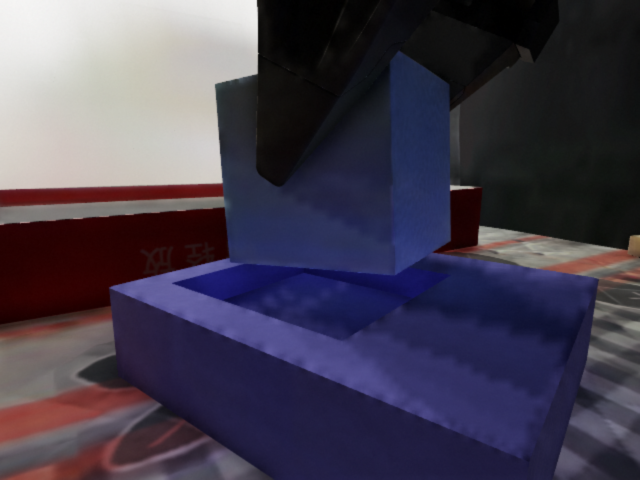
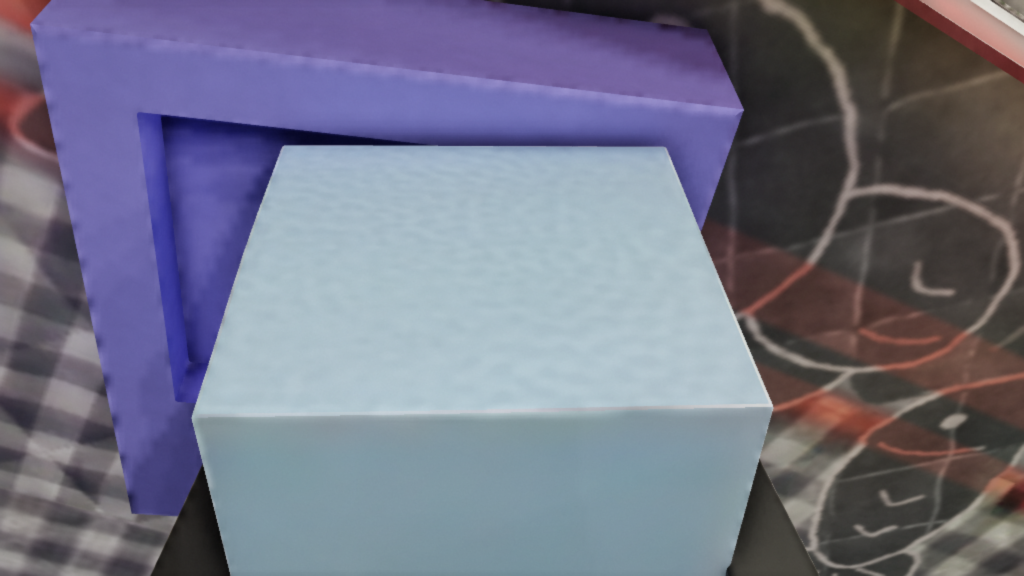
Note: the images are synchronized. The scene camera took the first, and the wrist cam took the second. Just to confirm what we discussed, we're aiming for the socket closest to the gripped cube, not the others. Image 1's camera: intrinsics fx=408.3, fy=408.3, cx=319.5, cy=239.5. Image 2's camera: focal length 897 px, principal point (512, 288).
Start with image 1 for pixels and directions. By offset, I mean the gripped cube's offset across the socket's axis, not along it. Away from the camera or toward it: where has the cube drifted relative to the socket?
Away from it

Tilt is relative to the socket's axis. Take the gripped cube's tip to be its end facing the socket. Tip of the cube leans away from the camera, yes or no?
No

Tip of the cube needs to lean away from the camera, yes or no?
Yes

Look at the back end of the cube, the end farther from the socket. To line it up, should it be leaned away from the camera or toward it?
Toward it

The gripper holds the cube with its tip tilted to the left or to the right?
The tip is tilted to the right.

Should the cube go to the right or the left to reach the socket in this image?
The left

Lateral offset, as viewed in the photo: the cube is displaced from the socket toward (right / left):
Right

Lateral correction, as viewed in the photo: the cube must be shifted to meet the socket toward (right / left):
Left
